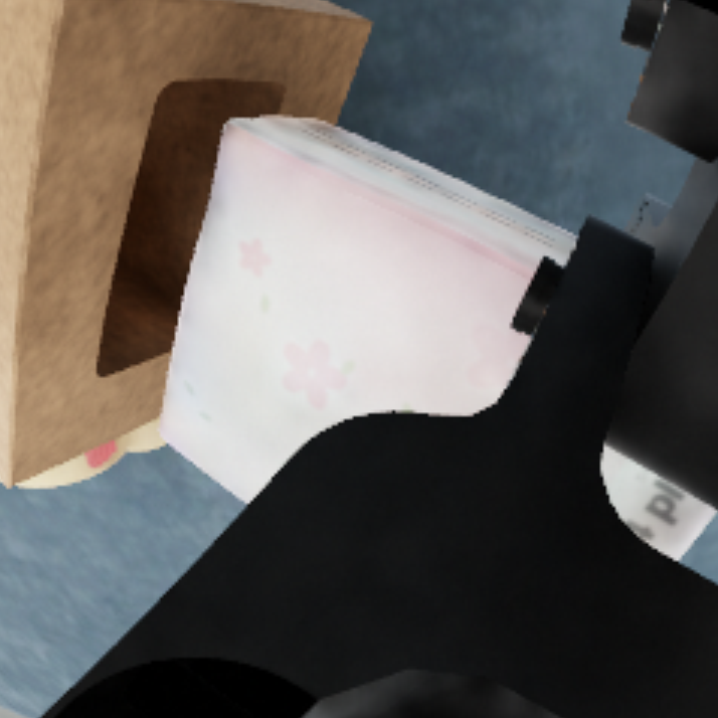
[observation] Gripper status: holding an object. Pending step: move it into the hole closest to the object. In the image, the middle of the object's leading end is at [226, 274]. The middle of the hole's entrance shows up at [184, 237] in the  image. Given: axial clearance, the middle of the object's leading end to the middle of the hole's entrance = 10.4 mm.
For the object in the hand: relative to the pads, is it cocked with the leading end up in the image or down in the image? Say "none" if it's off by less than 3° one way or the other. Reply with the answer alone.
none
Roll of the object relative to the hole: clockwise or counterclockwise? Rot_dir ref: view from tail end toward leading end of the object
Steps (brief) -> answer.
Across its leading end, its midline runs from [192, 404] to [269, 111]
Matched to the hole, that would run from [198, 400] to [263, 112]
So it's rolled about 4° clockwise
So: clockwise
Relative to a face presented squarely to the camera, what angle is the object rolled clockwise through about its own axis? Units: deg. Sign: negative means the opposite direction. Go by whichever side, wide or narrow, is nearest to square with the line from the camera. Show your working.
Across its leading end, its midline runs from [192, 404] to [269, 111]
Square to the camera, that would run from [144, 418] to [309, 131]
So it's rolled about 30° counterclockwise
So: -30
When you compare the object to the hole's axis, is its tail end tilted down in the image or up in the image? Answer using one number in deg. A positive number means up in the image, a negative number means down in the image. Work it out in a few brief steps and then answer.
Leading end at [226, 274]
50 mm back along its center line: [522, 448]
If it were straight, that would be at [488, 496]
The difference has a component of 59.0 px up in the image
At about 7.79 px/mm, that's 59.0 / 7.79 = 7.6 mm
Its tail end leans asin(7.6 / 50) = 9° that way, so its leading end points down in the image
So: 9
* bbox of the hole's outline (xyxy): [91, 78, 290, 383]
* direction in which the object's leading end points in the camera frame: [-0.76, -0.46, 0.45]
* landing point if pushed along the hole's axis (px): [183, 238]
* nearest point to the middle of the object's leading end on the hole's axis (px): [228, 273]
